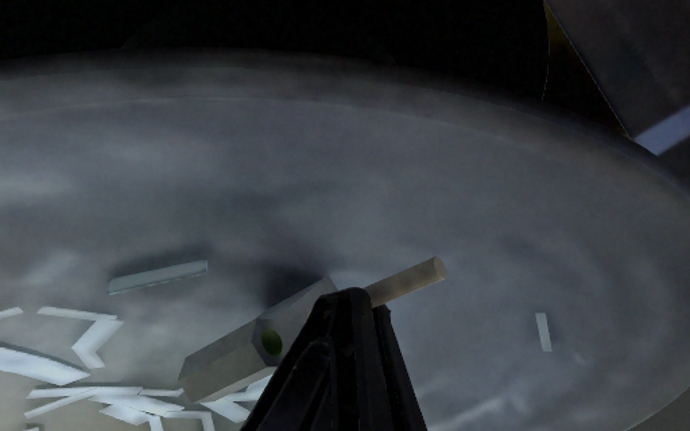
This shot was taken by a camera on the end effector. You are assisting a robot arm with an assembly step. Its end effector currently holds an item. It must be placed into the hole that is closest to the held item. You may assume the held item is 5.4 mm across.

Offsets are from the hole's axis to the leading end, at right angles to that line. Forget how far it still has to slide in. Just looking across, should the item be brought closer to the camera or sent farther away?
closer

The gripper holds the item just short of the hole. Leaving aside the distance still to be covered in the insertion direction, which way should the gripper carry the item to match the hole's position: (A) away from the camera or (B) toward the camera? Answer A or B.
B

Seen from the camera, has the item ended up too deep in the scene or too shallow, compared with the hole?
Too deep

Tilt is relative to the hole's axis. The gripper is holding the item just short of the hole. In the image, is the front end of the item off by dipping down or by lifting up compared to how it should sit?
up
